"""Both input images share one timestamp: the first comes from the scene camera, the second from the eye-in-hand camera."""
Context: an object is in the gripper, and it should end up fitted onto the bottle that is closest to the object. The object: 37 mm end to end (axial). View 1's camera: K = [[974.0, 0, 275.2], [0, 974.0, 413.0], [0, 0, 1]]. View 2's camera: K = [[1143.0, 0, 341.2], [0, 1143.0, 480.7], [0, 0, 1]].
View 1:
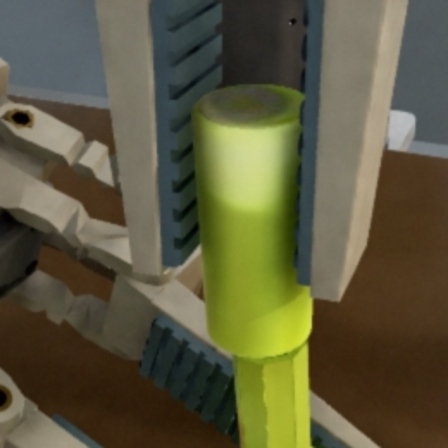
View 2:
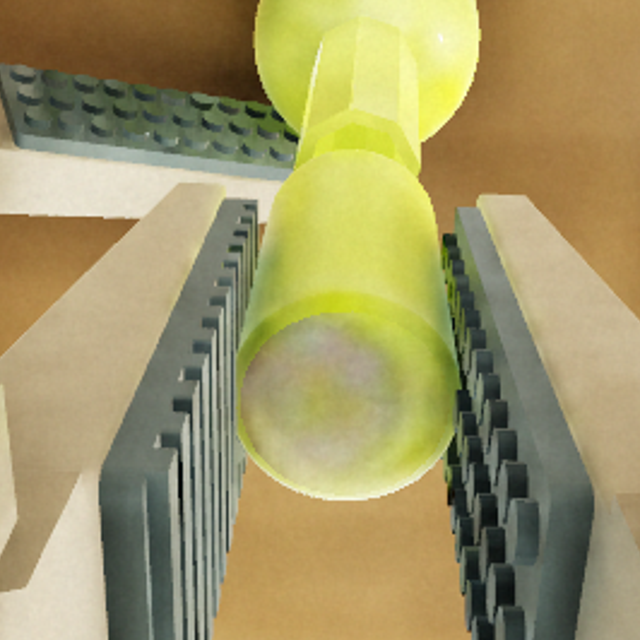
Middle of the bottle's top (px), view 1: (268, 339)
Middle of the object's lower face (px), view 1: (259, 329)
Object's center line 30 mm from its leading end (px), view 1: (255, 152)
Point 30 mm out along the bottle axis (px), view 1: (259, 177)
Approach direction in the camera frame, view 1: [0.04, 0.73, 0.69]
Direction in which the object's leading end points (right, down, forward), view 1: [0.01, 0.77, 0.64]
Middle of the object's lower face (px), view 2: (351, 229)
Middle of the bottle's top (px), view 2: (356, 170)
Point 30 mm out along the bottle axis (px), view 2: (347, 312)
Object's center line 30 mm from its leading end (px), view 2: (346, 366)
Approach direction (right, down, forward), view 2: [0.04, -0.60, 0.80]
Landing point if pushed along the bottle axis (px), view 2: (353, 208)
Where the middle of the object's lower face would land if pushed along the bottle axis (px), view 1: (260, 354)
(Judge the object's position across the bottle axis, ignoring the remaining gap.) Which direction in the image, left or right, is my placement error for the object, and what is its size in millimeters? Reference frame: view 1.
Left, 1.4 mm
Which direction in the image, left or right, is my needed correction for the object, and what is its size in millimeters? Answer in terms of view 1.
Right, 1.4 mm
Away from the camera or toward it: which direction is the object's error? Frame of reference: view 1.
Toward the camera.
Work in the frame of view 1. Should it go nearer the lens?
No
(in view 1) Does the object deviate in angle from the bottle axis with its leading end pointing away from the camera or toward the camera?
Toward
